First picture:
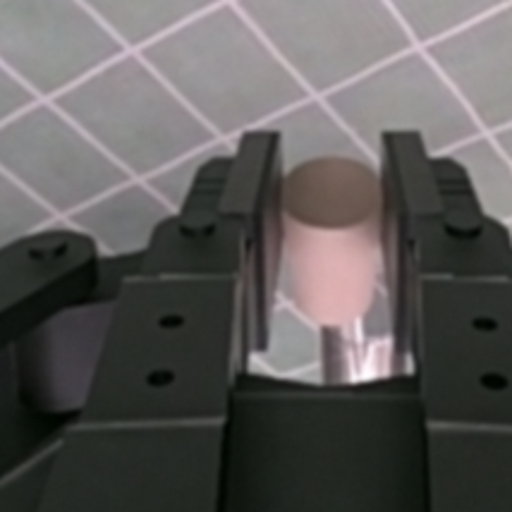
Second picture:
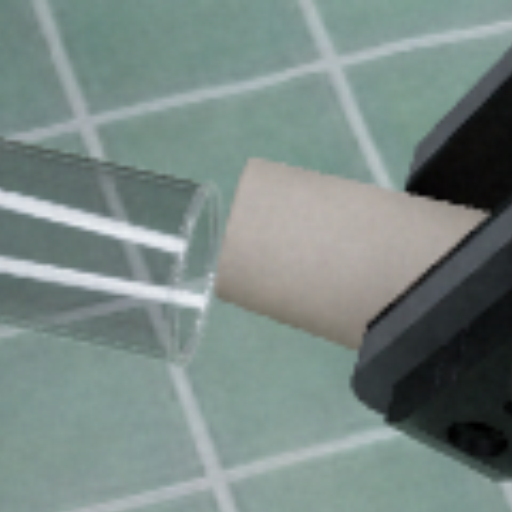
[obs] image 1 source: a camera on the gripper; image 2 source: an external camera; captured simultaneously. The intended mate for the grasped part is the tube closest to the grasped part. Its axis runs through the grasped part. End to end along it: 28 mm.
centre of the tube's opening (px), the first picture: (366, 297)
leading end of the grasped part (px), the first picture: (332, 295)
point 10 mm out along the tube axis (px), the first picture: (367, 267)
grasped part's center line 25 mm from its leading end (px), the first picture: (331, 201)
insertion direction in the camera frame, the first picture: [0.03, 0.75, 0.66]
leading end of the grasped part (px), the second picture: (231, 227)
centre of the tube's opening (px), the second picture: (200, 277)
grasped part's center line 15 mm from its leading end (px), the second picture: (363, 267)
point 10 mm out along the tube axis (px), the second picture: (290, 297)
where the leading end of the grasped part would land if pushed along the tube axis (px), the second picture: (215, 223)
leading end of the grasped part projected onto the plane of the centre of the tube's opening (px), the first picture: (333, 300)

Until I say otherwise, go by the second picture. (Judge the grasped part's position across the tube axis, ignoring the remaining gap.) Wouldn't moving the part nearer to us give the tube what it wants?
Yes

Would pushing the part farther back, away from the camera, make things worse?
Yes

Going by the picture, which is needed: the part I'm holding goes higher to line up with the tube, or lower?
lower

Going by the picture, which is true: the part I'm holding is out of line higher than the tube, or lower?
higher

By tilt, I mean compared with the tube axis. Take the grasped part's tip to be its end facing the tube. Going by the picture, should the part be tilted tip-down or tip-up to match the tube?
tip-down

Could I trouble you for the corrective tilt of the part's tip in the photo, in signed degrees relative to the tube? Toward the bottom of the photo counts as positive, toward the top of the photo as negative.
+4°

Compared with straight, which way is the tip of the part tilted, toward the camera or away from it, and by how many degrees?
Toward the camera, 6°

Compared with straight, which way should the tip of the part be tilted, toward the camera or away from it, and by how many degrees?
Away from the camera, 6°
